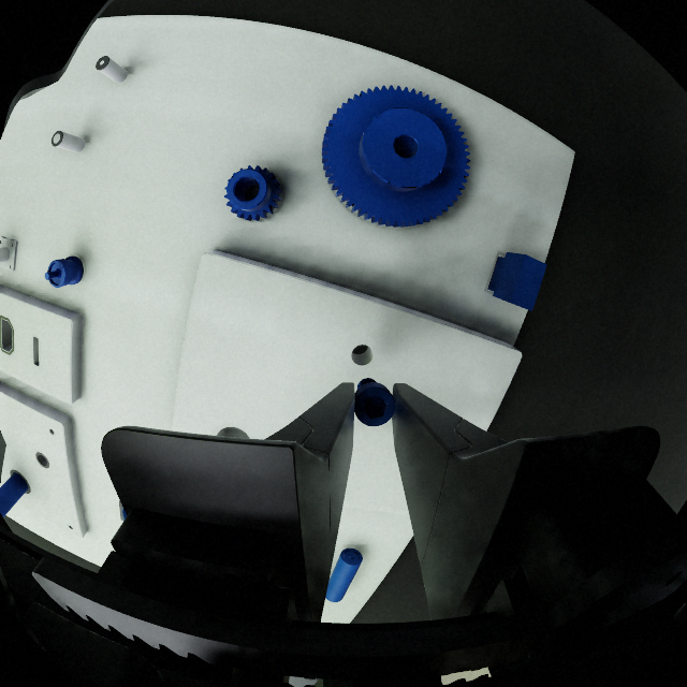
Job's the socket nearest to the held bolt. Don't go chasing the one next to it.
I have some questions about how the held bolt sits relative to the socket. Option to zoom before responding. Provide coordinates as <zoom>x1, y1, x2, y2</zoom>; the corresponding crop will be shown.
<zoom>290, 310, 420, 440</zoom>
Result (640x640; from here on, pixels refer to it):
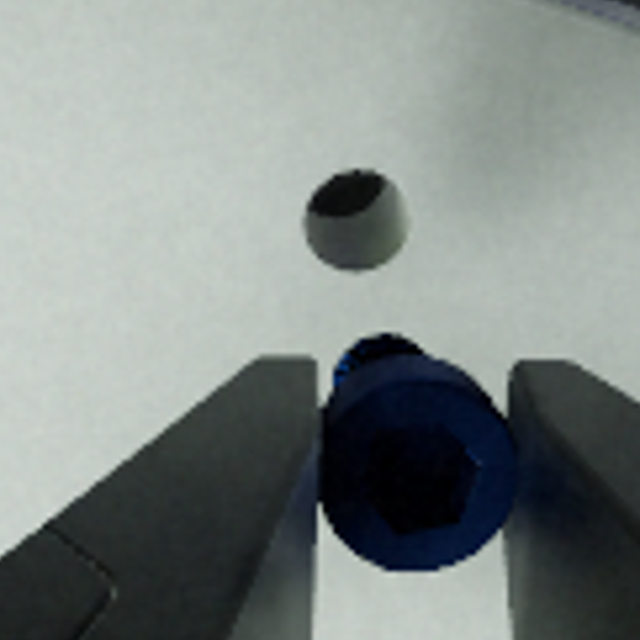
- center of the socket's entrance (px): [358, 221]
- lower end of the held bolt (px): [383, 383]
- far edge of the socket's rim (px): [374, 268]
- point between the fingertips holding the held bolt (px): [406, 436]
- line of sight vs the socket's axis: 21 deg
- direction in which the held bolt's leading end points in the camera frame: [-0.01, -0.08, 1.00]
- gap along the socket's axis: 15.8 mm
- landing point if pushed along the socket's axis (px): [357, 306]
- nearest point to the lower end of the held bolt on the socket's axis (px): [384, 290]
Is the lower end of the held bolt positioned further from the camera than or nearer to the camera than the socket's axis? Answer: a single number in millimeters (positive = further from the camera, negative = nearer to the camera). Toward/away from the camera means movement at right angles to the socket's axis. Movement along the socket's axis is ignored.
7.3
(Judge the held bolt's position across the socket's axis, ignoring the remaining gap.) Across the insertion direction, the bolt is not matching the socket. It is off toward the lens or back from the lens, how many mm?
Back from the lens, 7.3 mm.
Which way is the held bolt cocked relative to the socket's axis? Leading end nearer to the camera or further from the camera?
further
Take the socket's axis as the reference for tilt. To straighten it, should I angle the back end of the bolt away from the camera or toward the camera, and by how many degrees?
Away from the camera, 13 degrees
